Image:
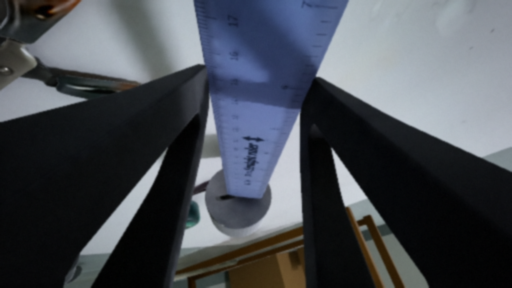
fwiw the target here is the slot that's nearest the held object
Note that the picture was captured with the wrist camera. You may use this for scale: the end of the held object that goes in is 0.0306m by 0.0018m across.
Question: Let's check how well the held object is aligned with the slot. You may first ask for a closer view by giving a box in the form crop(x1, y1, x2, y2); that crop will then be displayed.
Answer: crop(190, 130, 290, 230)
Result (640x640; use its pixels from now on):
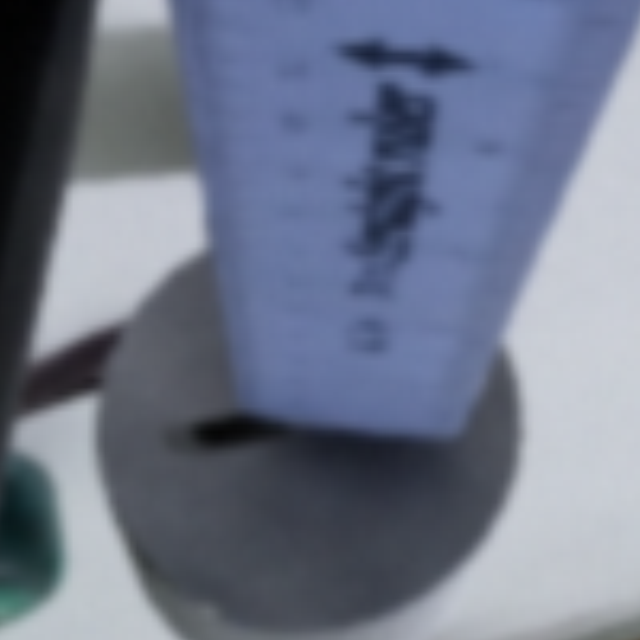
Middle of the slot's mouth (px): [311, 413]
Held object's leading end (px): [350, 423]
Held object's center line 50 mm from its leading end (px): [361, 326]
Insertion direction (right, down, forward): [-0.07, 0.50, 0.86]
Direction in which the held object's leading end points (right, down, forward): [-0.07, 0.41, 0.91]
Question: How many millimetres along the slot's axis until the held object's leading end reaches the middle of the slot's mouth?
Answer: Unclear at this size: roughly 0 to 9 mm. A closer look would help.
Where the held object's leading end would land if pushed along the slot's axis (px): [349, 426]
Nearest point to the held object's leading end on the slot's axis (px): [311, 410]
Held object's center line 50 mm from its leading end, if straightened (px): [363, 282]
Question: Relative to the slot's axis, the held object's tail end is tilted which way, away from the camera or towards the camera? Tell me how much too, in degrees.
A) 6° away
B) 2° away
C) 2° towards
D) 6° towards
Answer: D
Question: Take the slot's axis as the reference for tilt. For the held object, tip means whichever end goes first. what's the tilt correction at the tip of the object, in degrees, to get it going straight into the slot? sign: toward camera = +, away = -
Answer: +6°
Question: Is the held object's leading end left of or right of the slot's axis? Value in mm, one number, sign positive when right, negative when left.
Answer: 5
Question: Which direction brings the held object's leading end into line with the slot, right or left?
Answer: Left
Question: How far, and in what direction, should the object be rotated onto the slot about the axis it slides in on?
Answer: 20 degrees counterclockwise
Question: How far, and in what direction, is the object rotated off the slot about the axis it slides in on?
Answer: 20 degrees clockwise
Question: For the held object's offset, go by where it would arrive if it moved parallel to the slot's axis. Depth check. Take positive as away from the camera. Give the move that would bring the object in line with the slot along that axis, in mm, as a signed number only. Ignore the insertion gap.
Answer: +2
